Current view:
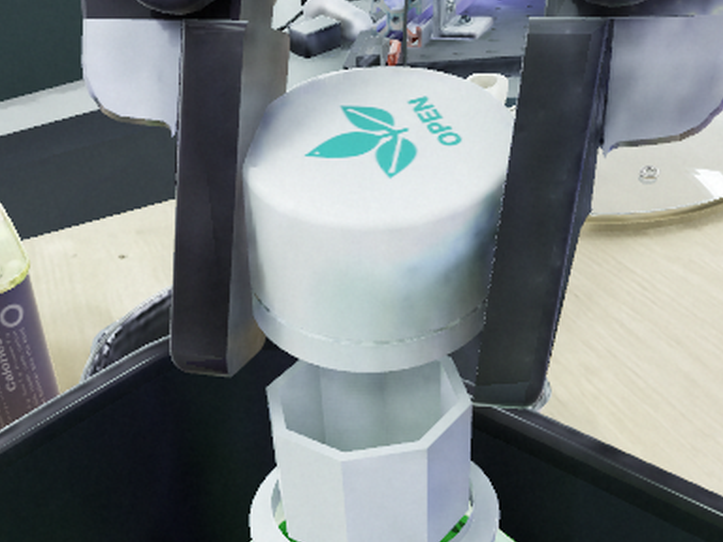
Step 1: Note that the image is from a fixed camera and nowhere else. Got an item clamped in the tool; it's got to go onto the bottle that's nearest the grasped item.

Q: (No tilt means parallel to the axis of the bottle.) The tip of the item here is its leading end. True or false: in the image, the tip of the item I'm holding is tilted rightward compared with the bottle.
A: False
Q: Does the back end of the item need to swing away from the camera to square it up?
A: Yes
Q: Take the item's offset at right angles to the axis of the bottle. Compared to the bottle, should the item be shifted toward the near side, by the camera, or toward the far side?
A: Toward the near side, 10.5 mm.
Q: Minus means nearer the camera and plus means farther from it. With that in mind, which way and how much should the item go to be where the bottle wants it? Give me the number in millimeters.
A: -10.5 mm
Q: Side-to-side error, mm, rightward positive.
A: 1.4 mm
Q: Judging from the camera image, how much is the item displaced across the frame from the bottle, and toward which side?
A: 1.4 mm toward the right
